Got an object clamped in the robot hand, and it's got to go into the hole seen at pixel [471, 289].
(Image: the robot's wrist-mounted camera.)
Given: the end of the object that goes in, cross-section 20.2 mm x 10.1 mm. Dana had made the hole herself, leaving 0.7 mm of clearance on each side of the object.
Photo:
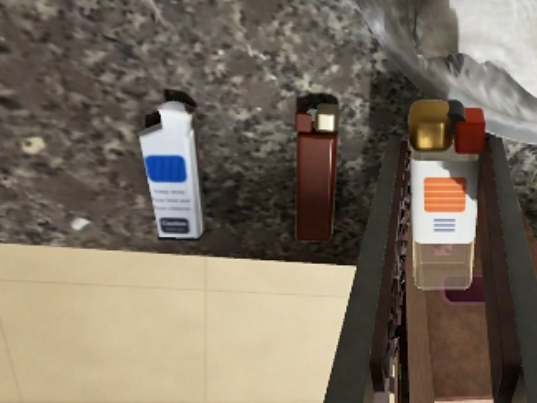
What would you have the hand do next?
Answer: Swing the object's tail end 6° right and 8° away from the camera, pivoting on its leading end. Roll it 6° counterclockwise, as seen from its tail end. Move the object 11.1 mm right and 13.3 mm away from the camera. Then slide it straight in.
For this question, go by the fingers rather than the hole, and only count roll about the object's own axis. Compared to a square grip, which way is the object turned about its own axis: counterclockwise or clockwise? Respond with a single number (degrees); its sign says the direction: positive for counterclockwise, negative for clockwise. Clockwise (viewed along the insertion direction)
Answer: 1
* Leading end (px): [442, 279]
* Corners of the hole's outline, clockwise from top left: [442, 276], [493, 276], [500, 302], [446, 302]
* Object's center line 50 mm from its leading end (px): [444, 171]
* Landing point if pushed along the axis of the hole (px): [436, 309]
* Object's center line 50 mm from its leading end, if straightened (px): [467, 161]
